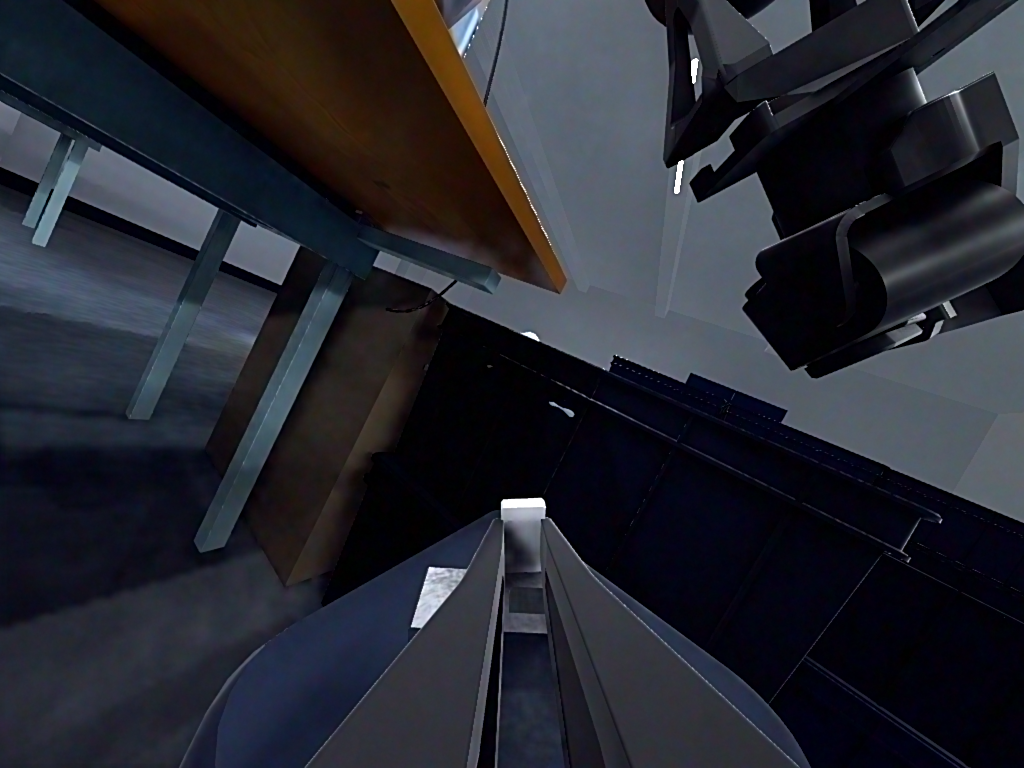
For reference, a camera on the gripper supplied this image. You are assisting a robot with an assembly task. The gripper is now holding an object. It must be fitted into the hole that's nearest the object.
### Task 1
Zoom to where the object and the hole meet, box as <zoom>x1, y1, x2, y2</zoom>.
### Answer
<zoom>420, 430, 640, 650</zoom>
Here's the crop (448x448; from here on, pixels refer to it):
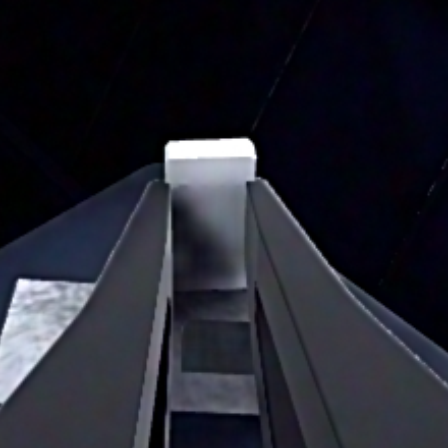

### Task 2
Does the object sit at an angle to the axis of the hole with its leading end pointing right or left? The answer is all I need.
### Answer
Right

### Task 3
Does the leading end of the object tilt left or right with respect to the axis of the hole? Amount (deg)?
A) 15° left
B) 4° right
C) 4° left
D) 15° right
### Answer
B

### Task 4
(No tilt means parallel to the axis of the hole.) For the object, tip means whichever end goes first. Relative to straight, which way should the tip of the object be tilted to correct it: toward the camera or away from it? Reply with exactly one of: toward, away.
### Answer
toward

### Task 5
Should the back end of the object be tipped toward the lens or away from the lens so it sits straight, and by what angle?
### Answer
Away from the lens, 6°

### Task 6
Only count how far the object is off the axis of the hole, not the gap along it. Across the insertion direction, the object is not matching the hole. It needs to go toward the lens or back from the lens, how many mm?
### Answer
Toward the lens, 9.1 mm.

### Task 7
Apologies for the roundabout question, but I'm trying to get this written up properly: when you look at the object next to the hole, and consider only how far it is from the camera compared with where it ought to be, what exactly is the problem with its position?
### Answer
It's too far from the camera

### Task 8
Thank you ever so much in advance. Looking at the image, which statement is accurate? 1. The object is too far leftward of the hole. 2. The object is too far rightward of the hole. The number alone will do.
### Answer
1

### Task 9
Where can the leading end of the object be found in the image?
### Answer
(210, 278)

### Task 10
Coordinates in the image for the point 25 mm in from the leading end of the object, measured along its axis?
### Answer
(209, 162)

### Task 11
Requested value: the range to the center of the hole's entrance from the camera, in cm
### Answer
11.9 cm

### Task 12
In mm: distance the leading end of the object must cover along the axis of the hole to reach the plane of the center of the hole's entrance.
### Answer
2.6 mm

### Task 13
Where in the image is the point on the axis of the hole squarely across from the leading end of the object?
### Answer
(242, 334)

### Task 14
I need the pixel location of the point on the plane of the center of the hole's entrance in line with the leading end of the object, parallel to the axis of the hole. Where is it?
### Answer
(208, 290)

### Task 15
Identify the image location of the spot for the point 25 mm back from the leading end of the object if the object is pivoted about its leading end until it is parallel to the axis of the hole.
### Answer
(223, 152)
